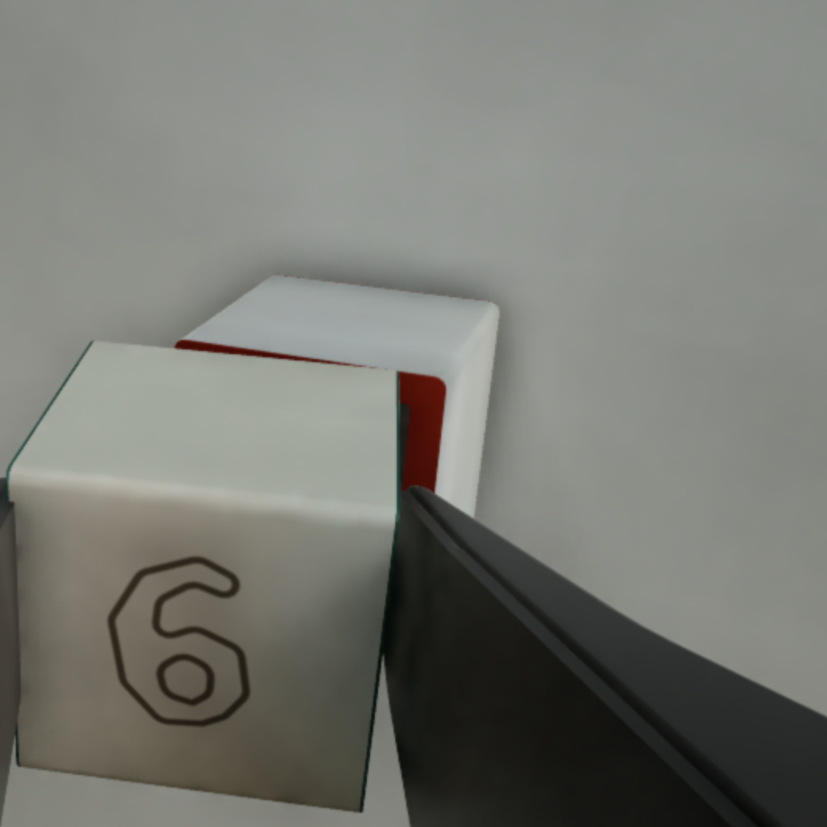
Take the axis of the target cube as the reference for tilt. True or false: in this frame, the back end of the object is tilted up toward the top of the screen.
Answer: False

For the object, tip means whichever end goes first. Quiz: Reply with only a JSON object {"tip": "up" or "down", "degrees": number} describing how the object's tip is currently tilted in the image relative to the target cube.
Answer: {"tip": "up", "degrees": 3}

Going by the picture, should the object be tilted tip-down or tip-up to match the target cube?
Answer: tip-down

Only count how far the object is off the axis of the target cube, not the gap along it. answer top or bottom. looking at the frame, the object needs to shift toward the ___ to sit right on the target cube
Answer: bottom

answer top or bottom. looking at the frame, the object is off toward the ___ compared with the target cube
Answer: top

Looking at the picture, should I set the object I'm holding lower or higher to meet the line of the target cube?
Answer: lower

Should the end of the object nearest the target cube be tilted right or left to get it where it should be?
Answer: right

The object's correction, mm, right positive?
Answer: 4.0 mm

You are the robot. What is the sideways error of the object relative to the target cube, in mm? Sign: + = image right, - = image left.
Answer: -4.0 mm

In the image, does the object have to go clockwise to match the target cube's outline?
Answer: No.

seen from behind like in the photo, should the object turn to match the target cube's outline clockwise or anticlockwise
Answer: anticlockwise
